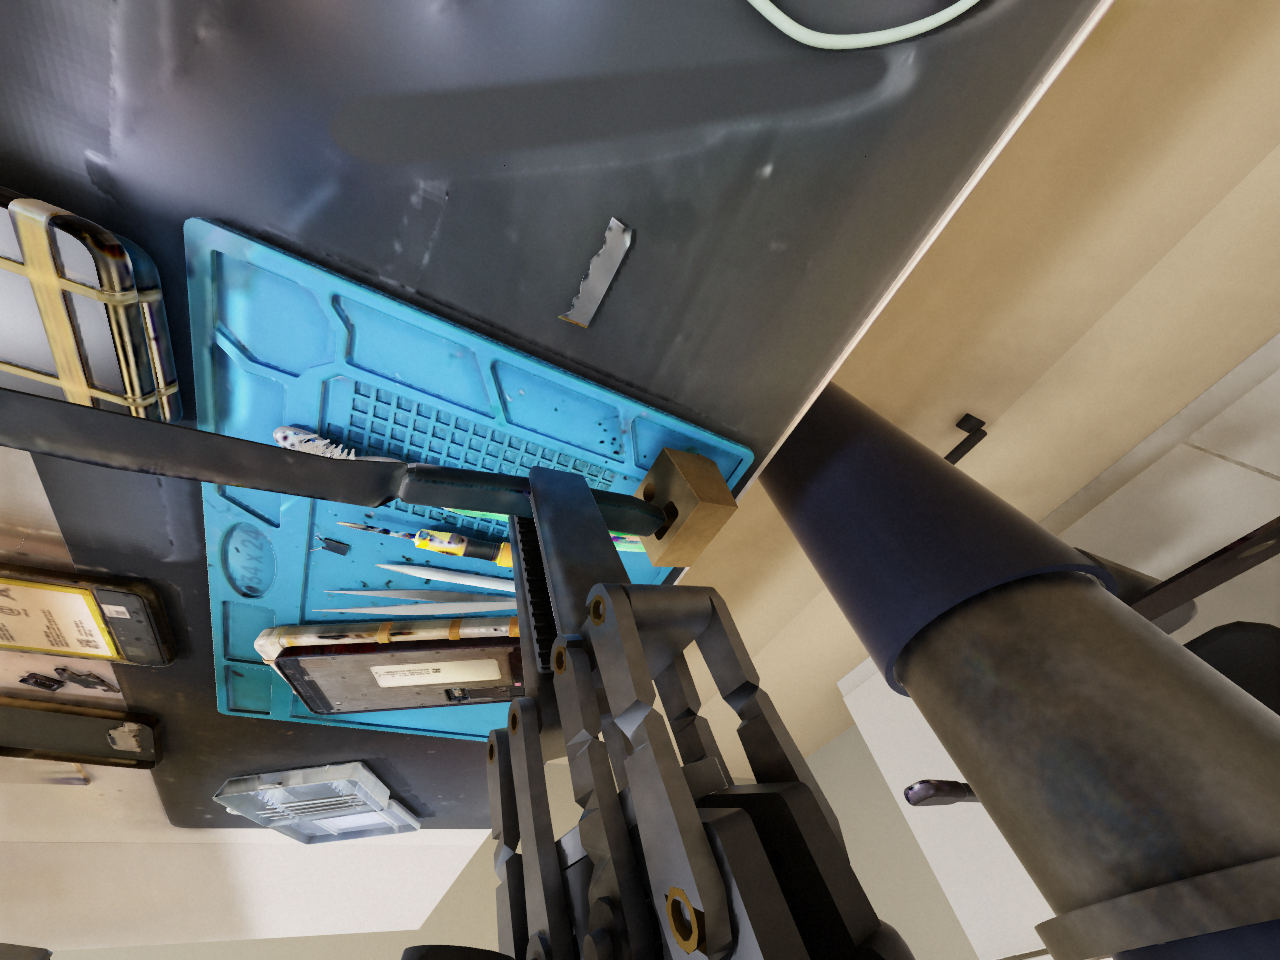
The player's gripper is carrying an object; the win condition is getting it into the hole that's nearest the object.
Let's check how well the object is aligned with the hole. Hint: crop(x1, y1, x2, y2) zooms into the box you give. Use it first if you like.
crop(610, 470, 710, 570)
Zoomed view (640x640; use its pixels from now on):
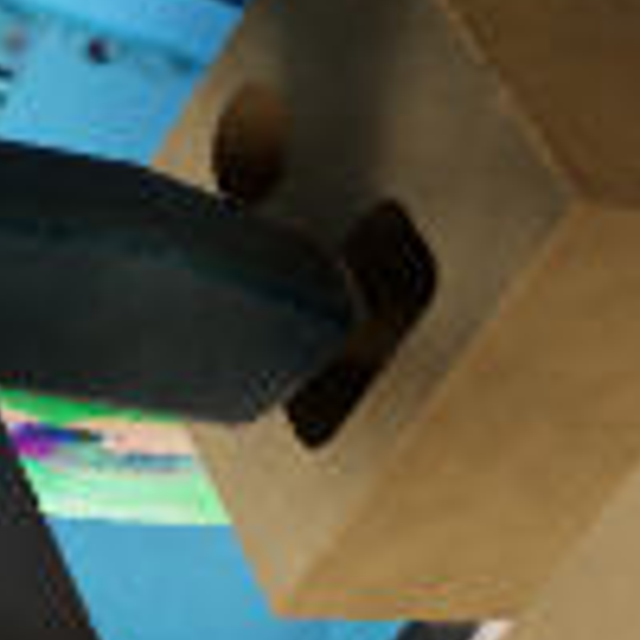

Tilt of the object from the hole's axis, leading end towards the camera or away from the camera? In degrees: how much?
Towards, 2°

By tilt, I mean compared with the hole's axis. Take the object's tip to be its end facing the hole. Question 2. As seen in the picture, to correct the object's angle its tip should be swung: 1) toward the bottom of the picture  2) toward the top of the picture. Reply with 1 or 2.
2

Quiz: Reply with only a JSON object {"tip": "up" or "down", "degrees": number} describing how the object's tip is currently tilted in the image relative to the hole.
{"tip": "down", "degrees": 3}

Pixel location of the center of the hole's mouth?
(349,324)

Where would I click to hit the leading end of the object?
(324,324)

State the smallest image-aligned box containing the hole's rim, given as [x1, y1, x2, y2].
[268, 197, 438, 450]

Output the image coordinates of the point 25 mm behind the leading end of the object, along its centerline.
(21,274)

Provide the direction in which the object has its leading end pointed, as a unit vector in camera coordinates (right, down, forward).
[0.83, 0.19, 0.53]

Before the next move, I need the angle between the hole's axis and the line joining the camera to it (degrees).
51°

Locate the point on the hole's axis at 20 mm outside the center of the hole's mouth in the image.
(115,299)

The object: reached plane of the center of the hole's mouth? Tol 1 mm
Yes

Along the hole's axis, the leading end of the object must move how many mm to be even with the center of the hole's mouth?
1 mm

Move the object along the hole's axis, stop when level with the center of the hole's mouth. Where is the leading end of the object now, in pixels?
(332,325)

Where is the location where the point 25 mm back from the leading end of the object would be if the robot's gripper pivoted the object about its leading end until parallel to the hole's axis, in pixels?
(26,293)
